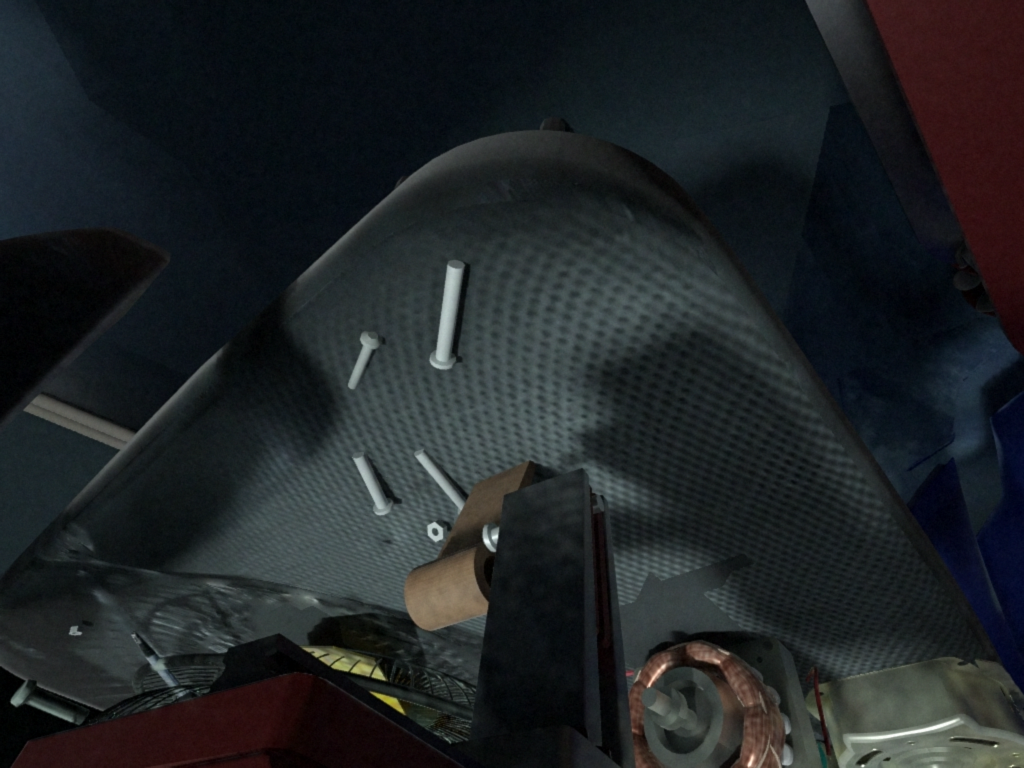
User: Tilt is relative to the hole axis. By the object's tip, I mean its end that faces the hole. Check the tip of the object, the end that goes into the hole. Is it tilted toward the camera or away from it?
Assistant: Toward the camera
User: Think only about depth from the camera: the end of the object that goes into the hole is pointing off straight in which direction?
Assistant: Toward the camera
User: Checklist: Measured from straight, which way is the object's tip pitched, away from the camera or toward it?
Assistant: The tip is pitched 6.3° toward the camera.
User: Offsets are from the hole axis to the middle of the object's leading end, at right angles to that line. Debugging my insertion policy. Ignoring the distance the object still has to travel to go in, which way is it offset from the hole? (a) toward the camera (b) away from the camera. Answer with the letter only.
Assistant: a
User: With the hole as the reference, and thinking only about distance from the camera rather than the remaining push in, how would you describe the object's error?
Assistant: Closer to the camera than the target
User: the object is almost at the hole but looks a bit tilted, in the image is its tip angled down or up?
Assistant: its tip is angled up.
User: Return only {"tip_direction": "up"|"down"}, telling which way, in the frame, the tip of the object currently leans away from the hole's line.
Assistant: {"tip_direction": "up"}
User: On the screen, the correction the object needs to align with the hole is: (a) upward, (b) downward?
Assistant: (b) downward
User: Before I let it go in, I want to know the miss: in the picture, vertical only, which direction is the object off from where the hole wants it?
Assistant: Up
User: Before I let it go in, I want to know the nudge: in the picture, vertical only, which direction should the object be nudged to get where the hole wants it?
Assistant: Down
